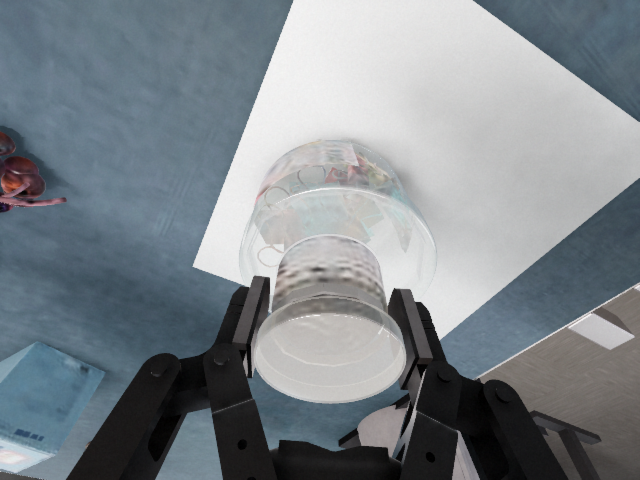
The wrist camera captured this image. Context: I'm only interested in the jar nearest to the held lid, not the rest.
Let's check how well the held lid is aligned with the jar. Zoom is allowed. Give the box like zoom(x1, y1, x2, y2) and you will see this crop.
zoom(210, 190, 470, 450)
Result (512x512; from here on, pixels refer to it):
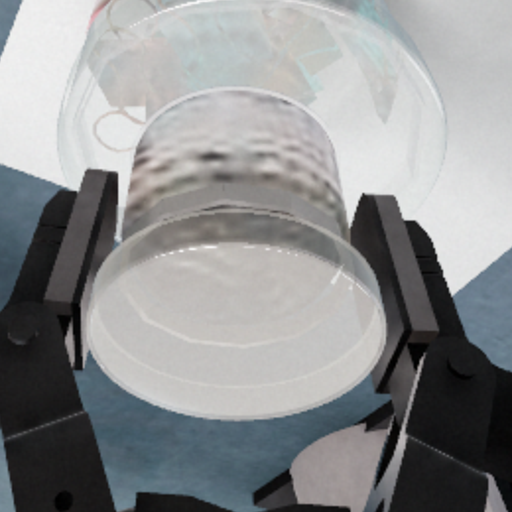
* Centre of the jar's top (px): [235, 281]
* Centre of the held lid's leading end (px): [235, 310]
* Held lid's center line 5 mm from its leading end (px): [235, 331]
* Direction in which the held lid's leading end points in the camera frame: [0.02, -0.59, 0.81]
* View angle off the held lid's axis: 54°
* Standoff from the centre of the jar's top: 10 mm
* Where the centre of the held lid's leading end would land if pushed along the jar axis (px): [235, 269]
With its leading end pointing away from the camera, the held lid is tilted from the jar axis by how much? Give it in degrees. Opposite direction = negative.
1
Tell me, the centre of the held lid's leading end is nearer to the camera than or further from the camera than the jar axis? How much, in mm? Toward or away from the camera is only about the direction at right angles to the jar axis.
4 mm nearer
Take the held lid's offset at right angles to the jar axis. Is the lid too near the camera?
Yes
